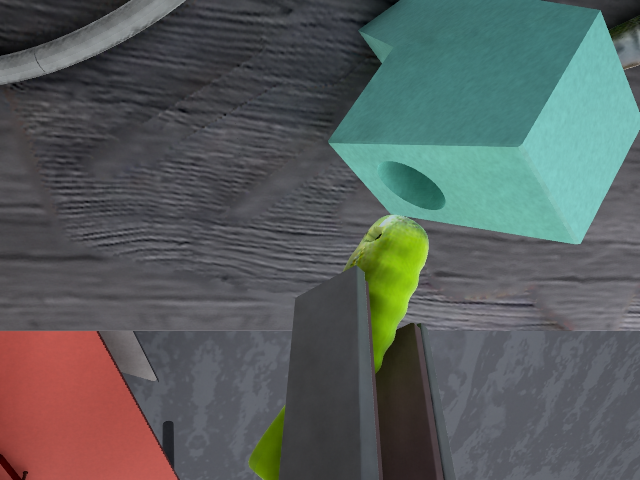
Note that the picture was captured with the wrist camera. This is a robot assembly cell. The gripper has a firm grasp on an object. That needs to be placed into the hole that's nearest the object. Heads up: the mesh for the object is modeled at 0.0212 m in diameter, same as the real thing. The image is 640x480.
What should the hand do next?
Tilt the object's tail end 5° left, pivoting on its leading end. Move the object 5 mm left and 3 mm away from the camera. Then guide it straight in.
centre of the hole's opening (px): (410, 186)
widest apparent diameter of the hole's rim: 77 px
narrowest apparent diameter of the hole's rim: 32 px
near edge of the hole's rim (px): (419, 171)
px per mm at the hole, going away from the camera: 1.4
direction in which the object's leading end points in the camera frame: [0.46, -0.85, 0.25]
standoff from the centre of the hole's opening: 12 mm
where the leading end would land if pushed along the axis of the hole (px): (427, 191)
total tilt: 5°
